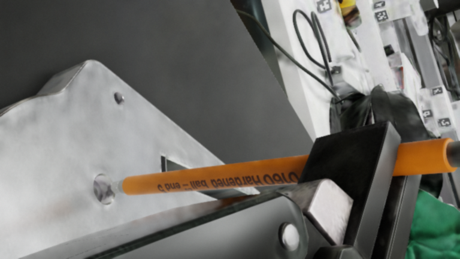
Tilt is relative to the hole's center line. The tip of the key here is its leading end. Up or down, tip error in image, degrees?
Up 6°

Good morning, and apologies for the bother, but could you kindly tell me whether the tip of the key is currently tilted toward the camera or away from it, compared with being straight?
Away
